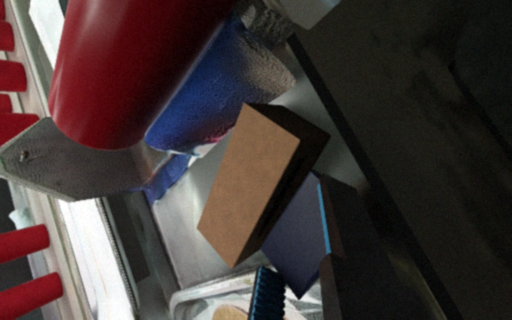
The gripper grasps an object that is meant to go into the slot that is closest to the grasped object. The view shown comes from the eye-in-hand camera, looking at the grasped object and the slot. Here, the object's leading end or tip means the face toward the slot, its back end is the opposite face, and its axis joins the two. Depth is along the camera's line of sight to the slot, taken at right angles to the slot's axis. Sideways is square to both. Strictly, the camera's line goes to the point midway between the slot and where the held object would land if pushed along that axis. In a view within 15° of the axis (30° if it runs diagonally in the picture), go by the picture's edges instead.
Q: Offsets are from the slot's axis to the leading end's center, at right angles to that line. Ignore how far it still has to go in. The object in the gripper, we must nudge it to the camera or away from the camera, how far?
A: Away from the camera, 7.7 mm.
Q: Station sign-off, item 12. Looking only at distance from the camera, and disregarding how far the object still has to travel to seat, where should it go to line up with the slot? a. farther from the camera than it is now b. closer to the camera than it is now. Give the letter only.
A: a
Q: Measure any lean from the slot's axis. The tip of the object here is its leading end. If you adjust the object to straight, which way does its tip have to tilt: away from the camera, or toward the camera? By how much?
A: Toward the camera, 4.9 degrees
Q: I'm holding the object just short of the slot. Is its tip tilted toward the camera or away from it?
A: Away from the camera.
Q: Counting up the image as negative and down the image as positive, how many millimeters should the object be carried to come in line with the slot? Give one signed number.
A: -2.5 mm
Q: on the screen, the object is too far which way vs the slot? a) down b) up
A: a
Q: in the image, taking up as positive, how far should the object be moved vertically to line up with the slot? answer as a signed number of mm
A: +2.5 mm
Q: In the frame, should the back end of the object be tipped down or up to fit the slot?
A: up
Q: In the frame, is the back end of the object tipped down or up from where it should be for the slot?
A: down
